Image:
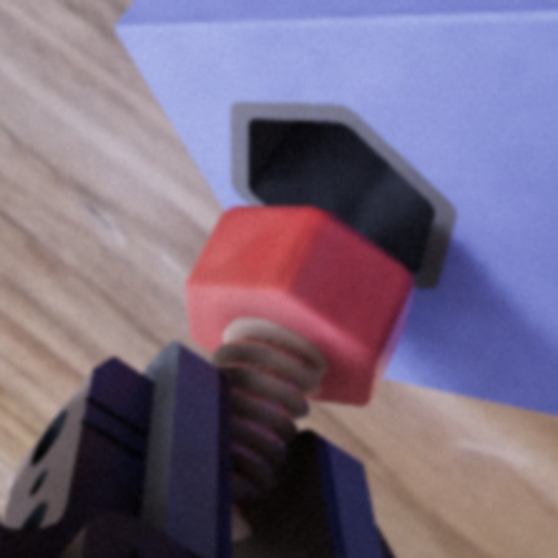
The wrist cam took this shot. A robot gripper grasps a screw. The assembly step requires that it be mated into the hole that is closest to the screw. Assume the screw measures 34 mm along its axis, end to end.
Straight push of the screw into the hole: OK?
Not yet. Tilt the screw's rear end 7.7° to the left, pivoting on its leading end. Move the screw 3 mm to the left. Then guide it straight in.
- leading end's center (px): (320, 260)
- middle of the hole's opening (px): (335, 198)
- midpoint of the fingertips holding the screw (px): (209, 496)
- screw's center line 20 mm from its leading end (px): (247, 410)
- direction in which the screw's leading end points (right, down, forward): [0.44, -0.86, 0.26]
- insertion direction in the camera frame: [0.56, -0.79, 0.25]
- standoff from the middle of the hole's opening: 8 mm
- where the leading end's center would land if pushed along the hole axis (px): (355, 210)
